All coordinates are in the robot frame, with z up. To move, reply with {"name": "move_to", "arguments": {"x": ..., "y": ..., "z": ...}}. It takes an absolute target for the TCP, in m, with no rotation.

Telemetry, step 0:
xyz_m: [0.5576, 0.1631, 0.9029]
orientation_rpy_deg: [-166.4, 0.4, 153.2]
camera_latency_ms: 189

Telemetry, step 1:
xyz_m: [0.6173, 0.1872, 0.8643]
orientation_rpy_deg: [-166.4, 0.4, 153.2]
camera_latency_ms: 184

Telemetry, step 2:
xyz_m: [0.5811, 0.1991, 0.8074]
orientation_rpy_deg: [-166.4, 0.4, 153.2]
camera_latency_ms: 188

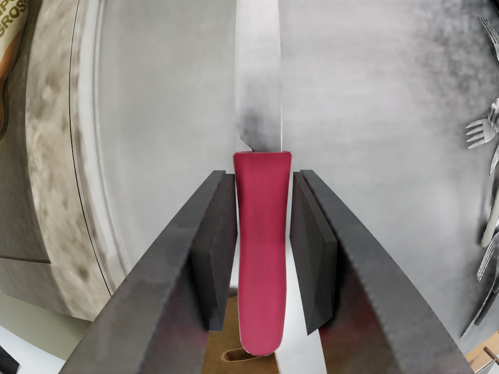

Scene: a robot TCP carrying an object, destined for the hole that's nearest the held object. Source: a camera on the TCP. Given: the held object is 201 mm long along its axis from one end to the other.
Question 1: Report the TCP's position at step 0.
[0.5576, 0.1631, 0.9029]
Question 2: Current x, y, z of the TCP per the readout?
[0.5811, 0.1991, 0.8074]
